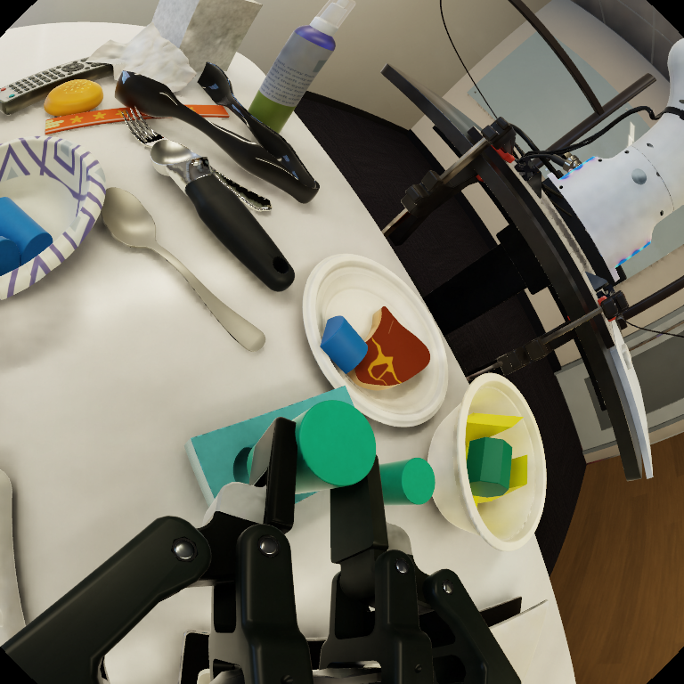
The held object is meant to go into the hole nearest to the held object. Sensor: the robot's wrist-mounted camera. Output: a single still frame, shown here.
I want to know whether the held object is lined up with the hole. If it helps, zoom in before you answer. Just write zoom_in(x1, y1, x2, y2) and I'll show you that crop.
zoom_in(210, 390, 370, 550)
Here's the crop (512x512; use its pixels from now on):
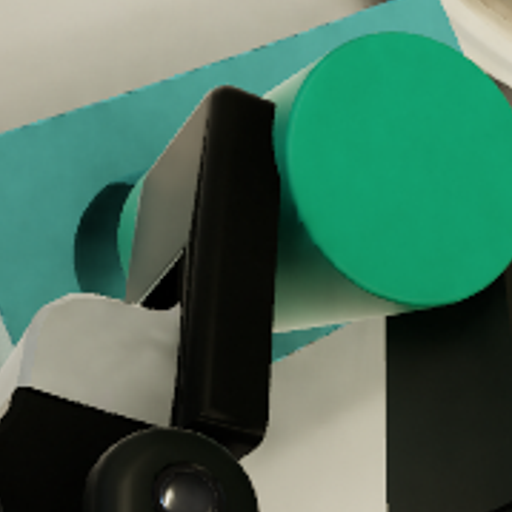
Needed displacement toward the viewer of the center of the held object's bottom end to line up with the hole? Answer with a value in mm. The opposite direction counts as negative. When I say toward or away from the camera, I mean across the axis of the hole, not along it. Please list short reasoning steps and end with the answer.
Leading end at [210, 245], hole at [164, 259]
Gap along the axis ≈ 12.9 mm
Pushed straight in, it lands at [180, 250]
Its miss has a component of 17.8 px away from the viewer
Scale that way ≈ 5.97 px/mm
Offset = 17.8 / 5.97 = 3.0 mm
Answer: 3.0
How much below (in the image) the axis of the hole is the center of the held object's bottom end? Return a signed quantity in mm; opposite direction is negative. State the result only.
-1.1
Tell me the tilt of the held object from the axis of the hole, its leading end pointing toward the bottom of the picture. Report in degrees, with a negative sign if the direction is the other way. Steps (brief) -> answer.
Leading end at [210, 245]
50 mm back along its center line: [378, 181]
If it were straight, that would be at [387, 214]
The difference has a component of 34.0 px toward the top of the picture
At about 9.43 px/mm, that's 34.0 / 9.43 = 3.6 mm
Its back end leans asin(3.6 / 50) = 4° that way, so its leading end points toward the bottom of the picture
Answer: 4
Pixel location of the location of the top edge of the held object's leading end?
[191, 153]
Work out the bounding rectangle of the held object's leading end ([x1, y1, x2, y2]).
[116, 153, 298, 339]
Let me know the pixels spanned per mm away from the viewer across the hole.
6.0
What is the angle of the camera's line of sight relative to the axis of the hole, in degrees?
19°
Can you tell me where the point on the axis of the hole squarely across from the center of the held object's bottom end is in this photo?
[192, 255]
